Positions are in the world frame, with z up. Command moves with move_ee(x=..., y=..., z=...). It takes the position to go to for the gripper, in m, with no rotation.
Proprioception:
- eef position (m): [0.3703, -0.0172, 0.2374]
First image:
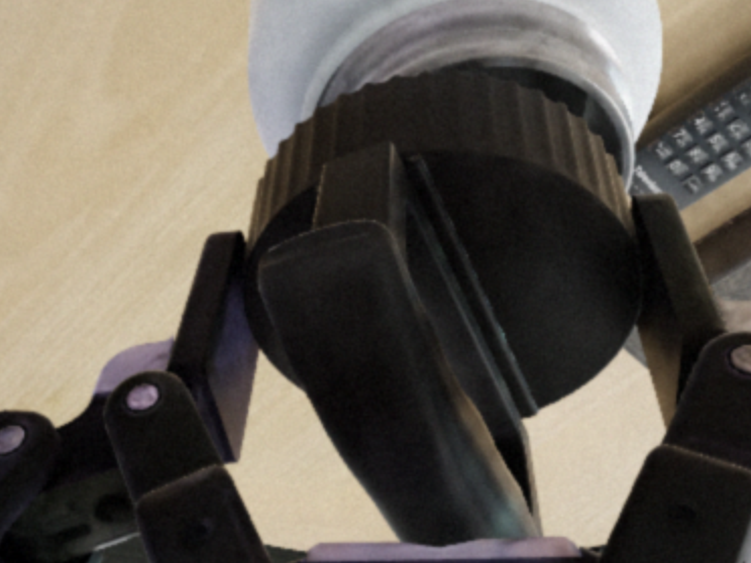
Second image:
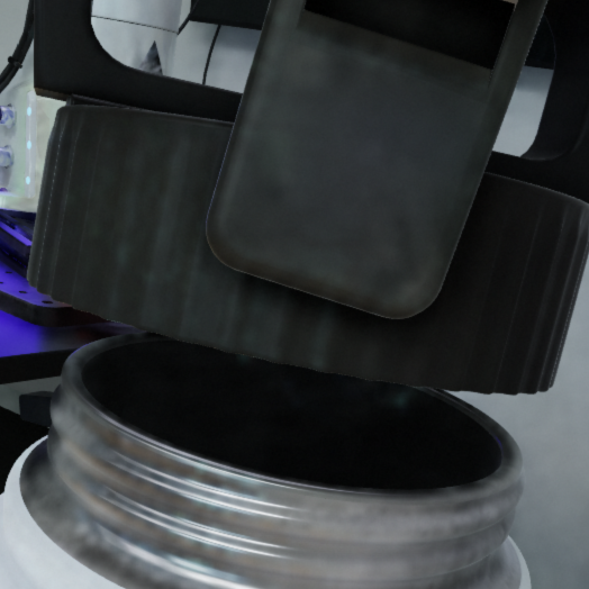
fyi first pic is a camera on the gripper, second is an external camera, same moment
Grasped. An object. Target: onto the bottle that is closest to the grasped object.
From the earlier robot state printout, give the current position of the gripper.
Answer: [0.3703, -0.0172, 0.2374]
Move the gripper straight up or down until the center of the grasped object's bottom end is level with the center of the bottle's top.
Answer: move_ee(x=0.3703, y=-0.0172, z=0.2311)
